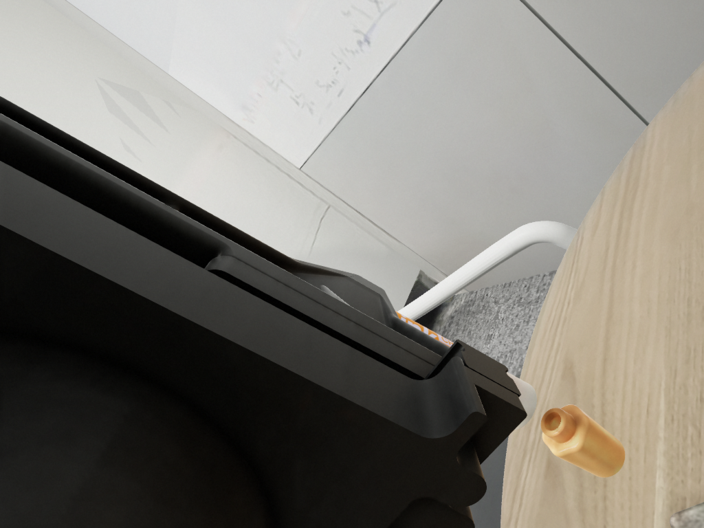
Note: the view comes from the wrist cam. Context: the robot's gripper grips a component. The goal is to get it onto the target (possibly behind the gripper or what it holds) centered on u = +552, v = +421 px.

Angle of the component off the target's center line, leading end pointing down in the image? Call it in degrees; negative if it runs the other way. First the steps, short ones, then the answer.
Leading end at (518, 406)
10 mm back along its center line: (497, 394)
If it were straight, that would be at (498, 393)
The difference has a component of 2.4 px down in the image
At about 2.82 px/mm, that's 2.4 / 2.82 = 0.9 mm
Its tail end leans asin(0.9 / 10) = 5° that way, so its leading end points up in the image
Answer: -5
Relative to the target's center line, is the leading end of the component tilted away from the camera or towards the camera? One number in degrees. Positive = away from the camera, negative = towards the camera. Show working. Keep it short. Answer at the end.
Leading end at (518, 406)
10 mm back along its center line: (497, 394)
If it were straight, that would be at (498, 393)
The difference has a component of 0.6 px away from the camera
At about 1.87 px/mm, that's 0.6 / 1.87 = 0.3 mm
Its tail end leans asin(0.3 / 10) = 2° that way, so its leading end points towards the camera
Answer: -2
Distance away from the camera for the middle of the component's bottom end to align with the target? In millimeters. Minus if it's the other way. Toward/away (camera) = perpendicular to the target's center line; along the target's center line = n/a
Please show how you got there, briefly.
Leading end at (518, 406), target at (552, 421)
Gap along the axis ≈ 11.2 mm
Pushed straight on, it lands at (540, 420)
Its miss has a component of 10.7 px away from the camera
Scale that way ≈ 2.15 px/mm
Offset = 10.7 / 2.15 = 5.0 mm
Answer: -5.0
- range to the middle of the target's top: 18.8 cm
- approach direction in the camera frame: [0.80, 0.54, 0.26]
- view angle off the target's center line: 46°
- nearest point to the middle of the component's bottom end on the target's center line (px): (530, 406)
